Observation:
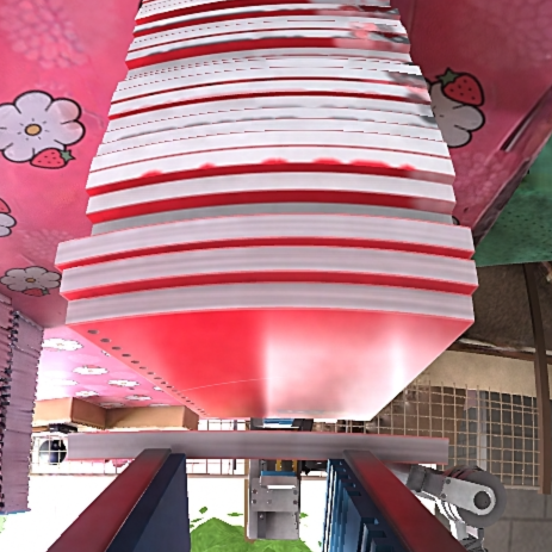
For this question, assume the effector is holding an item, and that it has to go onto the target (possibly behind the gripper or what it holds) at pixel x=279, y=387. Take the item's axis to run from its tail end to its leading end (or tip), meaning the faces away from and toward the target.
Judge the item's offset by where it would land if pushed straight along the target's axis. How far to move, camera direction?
10.0 mm toward the camera.
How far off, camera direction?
10.0 mm too far from the camera.
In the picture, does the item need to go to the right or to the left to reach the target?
It needs to go to the right.
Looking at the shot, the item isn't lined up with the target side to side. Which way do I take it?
Right
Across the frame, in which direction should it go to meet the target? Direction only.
right
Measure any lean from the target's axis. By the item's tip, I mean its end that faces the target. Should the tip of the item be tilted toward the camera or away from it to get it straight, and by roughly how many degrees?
Away from the camera, 6°
